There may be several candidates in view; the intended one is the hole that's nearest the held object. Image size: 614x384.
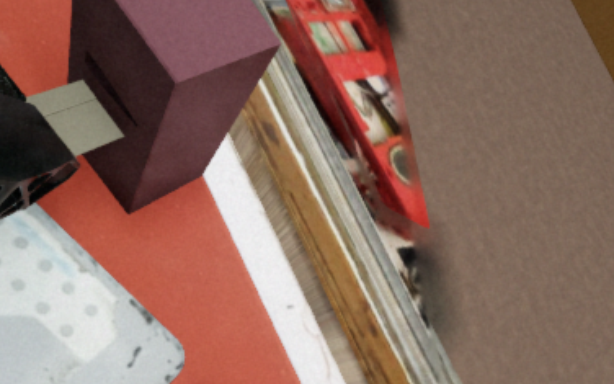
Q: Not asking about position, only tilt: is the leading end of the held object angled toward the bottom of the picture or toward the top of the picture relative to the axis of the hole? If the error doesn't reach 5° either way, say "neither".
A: neither
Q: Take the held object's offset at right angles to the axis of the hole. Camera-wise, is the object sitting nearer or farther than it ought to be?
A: farther
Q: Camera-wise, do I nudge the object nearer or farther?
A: nearer
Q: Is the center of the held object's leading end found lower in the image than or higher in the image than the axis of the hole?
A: Lower
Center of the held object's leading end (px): [103, 108]
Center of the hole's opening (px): [111, 91]
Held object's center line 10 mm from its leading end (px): [73, 119]
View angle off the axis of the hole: 63°
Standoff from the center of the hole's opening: 1.5 mm
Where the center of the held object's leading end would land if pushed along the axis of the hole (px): [108, 107]
